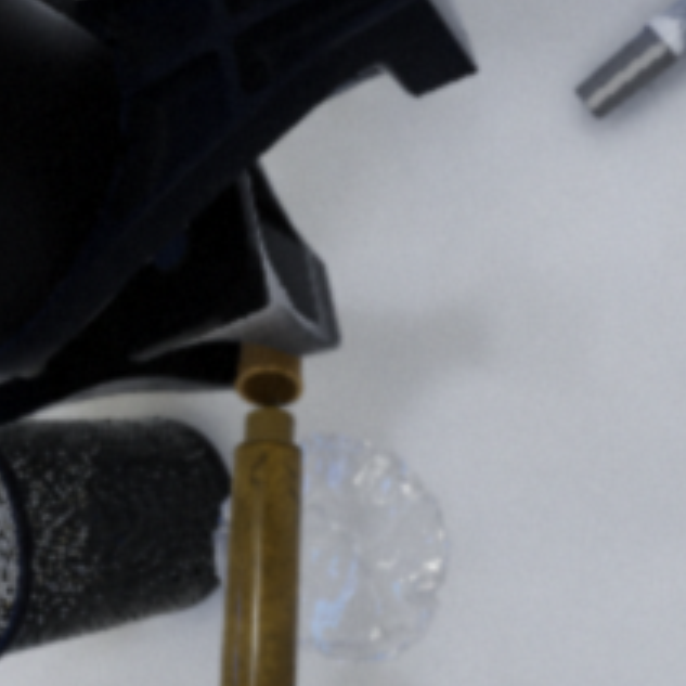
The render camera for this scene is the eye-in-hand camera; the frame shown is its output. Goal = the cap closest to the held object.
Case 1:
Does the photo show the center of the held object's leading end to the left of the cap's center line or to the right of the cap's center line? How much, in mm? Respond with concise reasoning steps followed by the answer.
Leading end at [271, 397], cap at [269, 388]
Gap along the axis ≈ 2.5 mm
Pushed straight in, it lands at [271, 387]
Its miss has a component of 2.2 px to the right
Scale that way ≈ 4.72 px/mm
Offset = 2.2 / 4.72 = 0.5 mm
Answer: 0.5 mm right

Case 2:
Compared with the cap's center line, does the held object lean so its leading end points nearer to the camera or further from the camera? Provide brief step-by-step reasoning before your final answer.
Leading end at [271, 397]
50 mm back along its center line: [260, 628]
If it were straight, that would be at [262, 617]
The difference has a component of 13.3 px further from the camera
At about 2.07 px/mm, that's 13.3 / 2.07 = 6.4 mm
Its tail end leans asin(6.4 / 50) = 7° that way, so its leading end points nearer to the camera
Answer: nearer
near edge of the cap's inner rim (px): [270, 371]
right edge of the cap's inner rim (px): [297, 390]
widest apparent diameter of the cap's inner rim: 55 px
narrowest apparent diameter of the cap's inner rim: 33 px
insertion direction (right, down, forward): [0.03, -0.87, 0.50]
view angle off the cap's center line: 53°
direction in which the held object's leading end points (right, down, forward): [0.04, -0.92, 0.38]
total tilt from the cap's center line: 7°
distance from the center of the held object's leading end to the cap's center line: 0.6 mm
